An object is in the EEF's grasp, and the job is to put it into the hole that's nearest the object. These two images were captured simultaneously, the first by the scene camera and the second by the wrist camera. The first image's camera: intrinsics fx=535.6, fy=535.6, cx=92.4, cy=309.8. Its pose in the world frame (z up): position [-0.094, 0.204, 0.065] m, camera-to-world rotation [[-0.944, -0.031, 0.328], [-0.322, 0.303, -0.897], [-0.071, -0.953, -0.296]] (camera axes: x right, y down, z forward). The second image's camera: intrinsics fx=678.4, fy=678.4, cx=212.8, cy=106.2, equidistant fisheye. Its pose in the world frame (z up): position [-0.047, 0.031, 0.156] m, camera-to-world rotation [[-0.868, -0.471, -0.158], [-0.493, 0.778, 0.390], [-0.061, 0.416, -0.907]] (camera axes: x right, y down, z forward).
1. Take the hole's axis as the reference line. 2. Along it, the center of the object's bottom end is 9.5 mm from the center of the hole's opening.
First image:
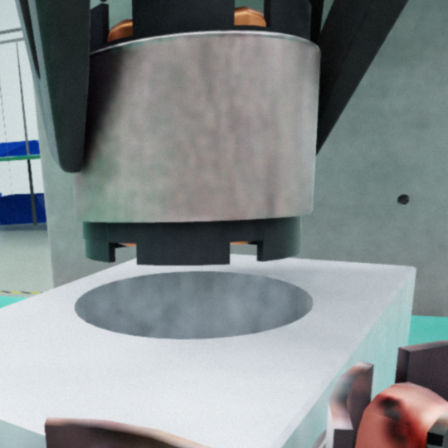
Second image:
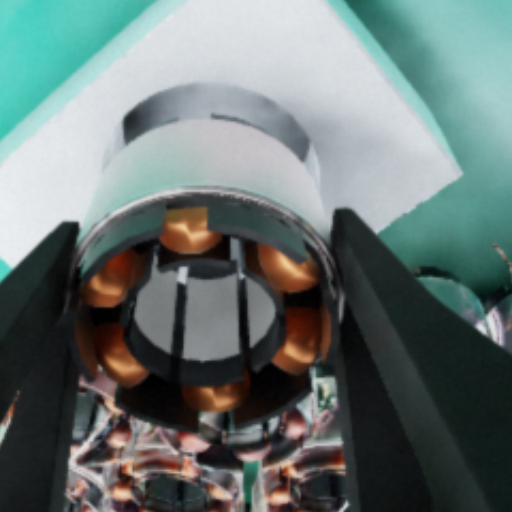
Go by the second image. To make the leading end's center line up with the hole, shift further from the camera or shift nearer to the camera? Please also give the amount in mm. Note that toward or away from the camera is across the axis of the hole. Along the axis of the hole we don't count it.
0.2 mm nearer
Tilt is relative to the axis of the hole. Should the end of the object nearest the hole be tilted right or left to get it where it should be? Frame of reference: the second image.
right
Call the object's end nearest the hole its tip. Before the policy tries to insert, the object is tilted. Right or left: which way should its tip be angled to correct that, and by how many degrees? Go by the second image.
Right, 2.5 degrees
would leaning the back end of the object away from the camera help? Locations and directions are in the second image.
yes
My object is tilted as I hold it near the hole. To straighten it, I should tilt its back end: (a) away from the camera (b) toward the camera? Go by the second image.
a
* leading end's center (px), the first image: (188, 252)
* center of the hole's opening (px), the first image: (189, 298)
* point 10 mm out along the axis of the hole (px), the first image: (188, 249)
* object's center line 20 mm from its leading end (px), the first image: (188, 145)
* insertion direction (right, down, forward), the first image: [0.07, 0.95, 0.30]
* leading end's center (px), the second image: (207, 209)
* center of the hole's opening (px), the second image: (210, 183)
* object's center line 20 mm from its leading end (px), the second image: (205, 263)
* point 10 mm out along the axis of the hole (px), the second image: (206, 209)
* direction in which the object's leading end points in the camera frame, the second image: [0.01, -0.34, 0.94]
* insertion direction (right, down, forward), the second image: [0.06, -0.42, 0.91]
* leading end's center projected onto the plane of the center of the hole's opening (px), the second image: (210, 184)
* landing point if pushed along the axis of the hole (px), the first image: (189, 298)
